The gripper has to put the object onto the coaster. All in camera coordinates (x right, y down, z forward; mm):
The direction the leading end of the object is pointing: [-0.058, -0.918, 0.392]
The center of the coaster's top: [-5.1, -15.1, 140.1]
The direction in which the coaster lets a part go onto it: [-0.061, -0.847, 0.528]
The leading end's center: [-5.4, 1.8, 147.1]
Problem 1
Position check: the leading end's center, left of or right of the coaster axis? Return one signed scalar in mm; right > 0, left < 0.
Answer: -1.0
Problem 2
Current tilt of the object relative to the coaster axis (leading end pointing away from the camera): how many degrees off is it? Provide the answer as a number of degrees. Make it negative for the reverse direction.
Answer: -9
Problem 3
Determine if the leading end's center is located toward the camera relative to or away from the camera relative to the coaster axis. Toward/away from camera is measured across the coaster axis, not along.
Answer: away
